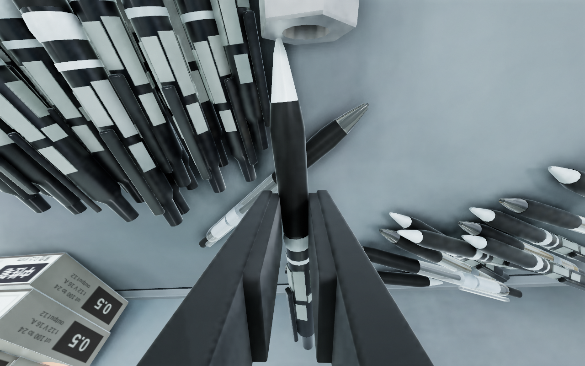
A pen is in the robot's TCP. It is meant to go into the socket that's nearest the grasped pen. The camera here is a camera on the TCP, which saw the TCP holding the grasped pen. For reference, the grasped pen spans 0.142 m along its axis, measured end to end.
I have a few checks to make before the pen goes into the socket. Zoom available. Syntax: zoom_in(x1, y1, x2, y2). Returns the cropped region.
zoom_in(200, 0, 390, 190)
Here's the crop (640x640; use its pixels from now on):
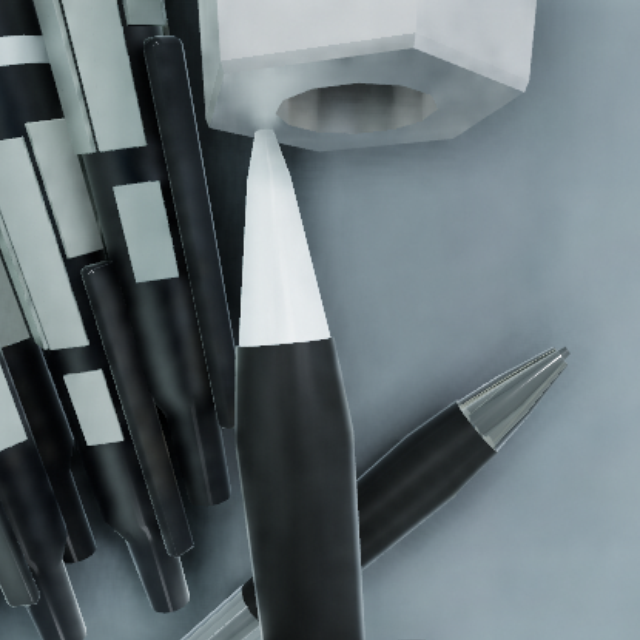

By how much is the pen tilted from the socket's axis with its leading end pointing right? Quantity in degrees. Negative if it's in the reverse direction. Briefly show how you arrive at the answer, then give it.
Leading end at (264, 131)
30 mm back along its center line: (300, 509)
If it were straight, that would be at (278, 513)
The difference has a component of 22.4 px right
At about 10.45 px/mm, that's 22.4 / 10.45 = 2.1 mm
Its tail end leans asin(2.1 / 30) = 4° that way, so its leading end points left
So: -4

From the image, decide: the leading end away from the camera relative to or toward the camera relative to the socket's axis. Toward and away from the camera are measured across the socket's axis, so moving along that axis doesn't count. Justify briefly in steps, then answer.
Leading end at (264, 131), socket at (356, 111)
Gap along the axis ≈ 0.6 mm
Pushed straight in, it lands at (263, 121)
Its miss has a component of 8.8 px away from the camera
Scale that way ≈ 4.03 px/mm
Offset = 8.8 / 4.03 = 2.2 mm
So: Away

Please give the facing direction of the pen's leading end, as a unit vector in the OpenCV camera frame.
[-0.09, -0.90, -0.42]
